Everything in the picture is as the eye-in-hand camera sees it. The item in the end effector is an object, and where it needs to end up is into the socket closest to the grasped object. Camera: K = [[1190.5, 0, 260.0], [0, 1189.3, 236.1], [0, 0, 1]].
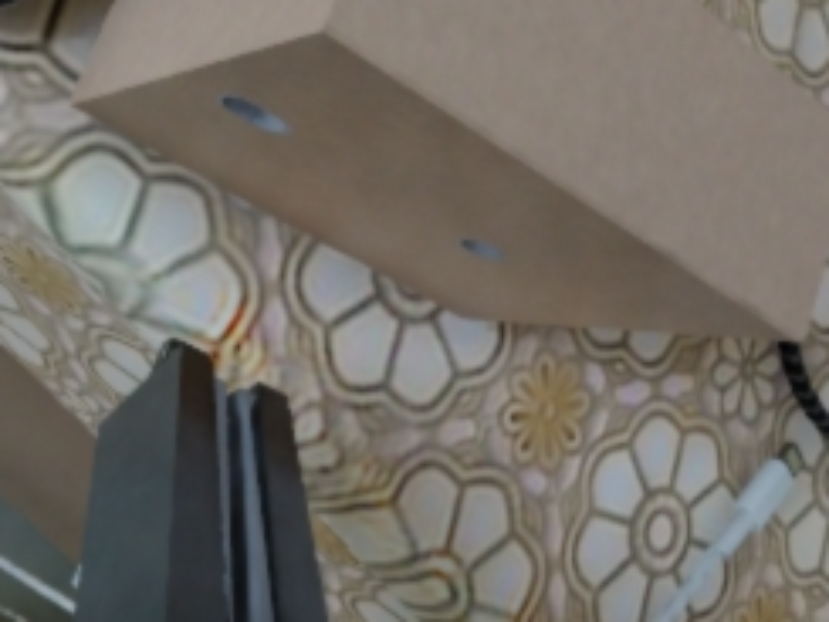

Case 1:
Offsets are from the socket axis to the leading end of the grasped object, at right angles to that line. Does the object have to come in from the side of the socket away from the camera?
Yes

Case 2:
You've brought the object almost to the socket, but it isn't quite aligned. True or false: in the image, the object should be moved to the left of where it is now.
True

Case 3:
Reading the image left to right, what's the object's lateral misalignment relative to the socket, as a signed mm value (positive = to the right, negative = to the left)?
+3 mm

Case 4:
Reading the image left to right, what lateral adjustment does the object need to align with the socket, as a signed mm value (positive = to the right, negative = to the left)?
-3 mm
